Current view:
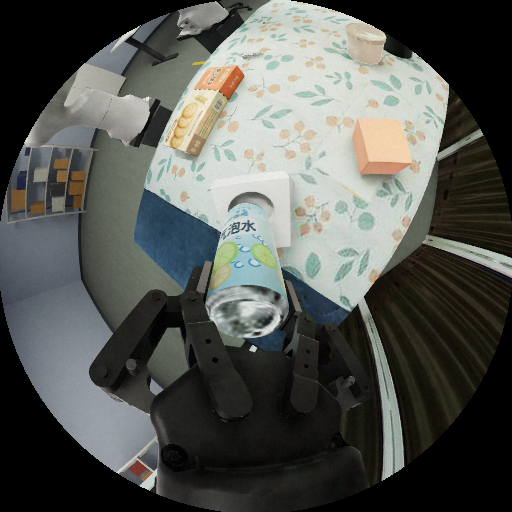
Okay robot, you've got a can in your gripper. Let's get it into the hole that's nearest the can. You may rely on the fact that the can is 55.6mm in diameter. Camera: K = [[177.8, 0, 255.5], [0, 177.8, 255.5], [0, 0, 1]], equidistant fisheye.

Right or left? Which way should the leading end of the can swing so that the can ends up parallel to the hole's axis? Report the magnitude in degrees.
Right, 1 degree

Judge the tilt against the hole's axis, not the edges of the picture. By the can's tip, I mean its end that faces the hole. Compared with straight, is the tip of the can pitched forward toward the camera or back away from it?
The tip is pitched back away from the camera.

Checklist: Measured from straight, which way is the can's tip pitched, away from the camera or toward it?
The tip is pitched 8° away from the camera.

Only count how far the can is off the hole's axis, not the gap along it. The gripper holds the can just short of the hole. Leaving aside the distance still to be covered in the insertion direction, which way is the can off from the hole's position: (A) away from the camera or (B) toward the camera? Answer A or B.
A

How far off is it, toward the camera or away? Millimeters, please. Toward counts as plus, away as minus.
-8.0 mm
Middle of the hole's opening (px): (251, 213)
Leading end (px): (246, 220)
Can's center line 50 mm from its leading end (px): (246, 241)
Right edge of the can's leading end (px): (266, 221)
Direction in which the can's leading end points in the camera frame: [-0.04, -0.59, 0.81]
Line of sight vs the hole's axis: 30 degrees
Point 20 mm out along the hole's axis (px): (251, 221)
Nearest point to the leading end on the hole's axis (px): (251, 215)
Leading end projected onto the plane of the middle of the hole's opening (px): (247, 218)
